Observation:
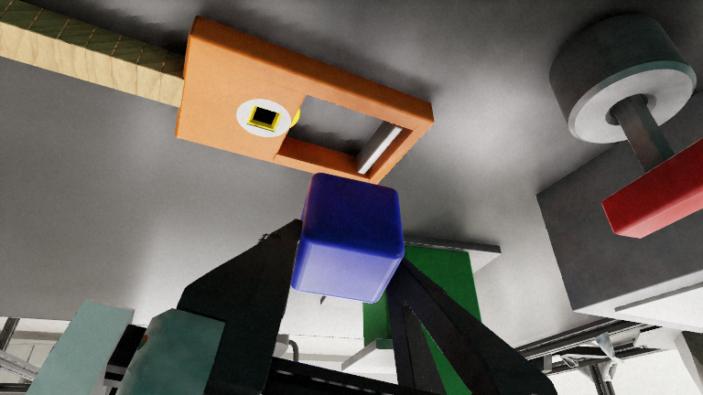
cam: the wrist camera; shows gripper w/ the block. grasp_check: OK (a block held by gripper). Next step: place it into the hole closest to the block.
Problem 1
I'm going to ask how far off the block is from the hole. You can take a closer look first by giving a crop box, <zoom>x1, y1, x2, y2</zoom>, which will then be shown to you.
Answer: <zoom>170, 25, 540, 395</zoom>
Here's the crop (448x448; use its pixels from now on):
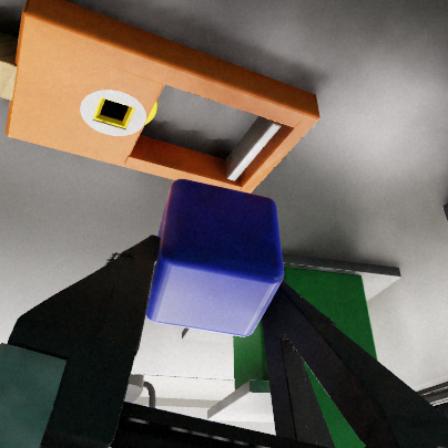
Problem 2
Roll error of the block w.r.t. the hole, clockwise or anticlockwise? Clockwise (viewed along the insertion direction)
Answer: Anticlockwise
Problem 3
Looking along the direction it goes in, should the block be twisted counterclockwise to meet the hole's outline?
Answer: No.
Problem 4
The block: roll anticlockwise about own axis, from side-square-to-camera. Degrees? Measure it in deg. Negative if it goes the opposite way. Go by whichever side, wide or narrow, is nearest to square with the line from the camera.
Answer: -13
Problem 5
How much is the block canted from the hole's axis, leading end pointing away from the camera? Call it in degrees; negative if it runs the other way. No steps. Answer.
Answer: 15
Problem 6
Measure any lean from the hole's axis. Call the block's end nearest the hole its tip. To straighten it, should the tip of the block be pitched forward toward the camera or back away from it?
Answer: The tip should be pitched forward toward the camera.
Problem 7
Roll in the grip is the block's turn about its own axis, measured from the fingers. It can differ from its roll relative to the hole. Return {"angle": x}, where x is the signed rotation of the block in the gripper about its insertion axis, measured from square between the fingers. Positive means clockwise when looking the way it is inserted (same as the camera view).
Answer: {"angle": -10}
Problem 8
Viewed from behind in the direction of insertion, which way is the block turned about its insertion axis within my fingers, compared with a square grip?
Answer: Anticlockwise
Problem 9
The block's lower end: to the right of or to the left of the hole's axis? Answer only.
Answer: Right
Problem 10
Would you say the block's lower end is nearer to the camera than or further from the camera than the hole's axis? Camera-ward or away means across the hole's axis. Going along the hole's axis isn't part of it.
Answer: Further
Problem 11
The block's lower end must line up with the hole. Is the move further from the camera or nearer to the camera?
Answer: Nearer
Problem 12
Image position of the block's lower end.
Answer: [213, 220]
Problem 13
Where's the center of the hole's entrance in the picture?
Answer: [208, 142]
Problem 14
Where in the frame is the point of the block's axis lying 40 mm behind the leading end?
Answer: [211, 301]
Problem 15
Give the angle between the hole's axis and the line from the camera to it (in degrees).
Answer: 49 deg
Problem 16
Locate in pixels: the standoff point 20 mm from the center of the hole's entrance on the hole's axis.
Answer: [208, 181]
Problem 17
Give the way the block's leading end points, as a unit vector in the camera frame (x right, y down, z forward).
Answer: [0.01, -0.67, 0.74]
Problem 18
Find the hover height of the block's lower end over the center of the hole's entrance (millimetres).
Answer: 31.1 mm
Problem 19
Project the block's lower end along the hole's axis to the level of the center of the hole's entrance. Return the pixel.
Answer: [213, 159]
